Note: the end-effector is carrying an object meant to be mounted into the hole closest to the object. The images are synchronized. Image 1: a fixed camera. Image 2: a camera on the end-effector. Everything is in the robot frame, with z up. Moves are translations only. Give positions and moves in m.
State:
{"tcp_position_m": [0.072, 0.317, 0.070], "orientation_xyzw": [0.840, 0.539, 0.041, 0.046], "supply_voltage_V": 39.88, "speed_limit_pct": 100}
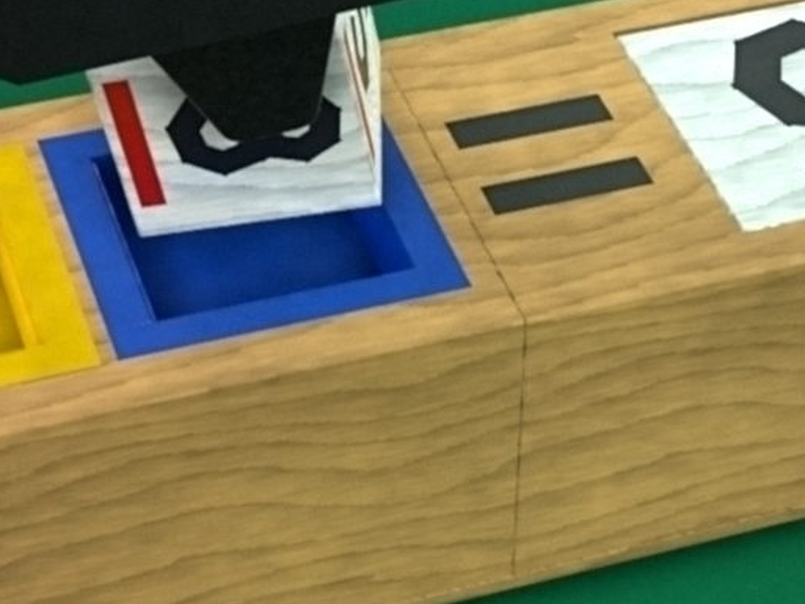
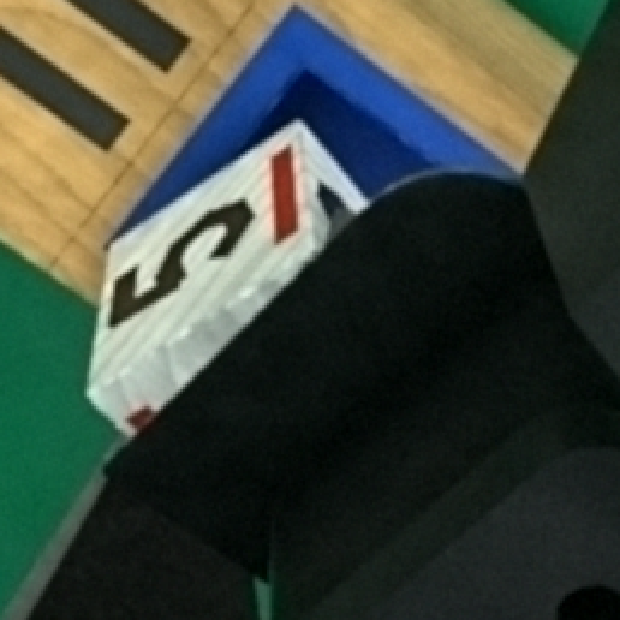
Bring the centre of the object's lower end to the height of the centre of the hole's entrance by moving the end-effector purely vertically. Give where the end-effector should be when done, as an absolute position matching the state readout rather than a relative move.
[0.072, 0.317, 0.064]
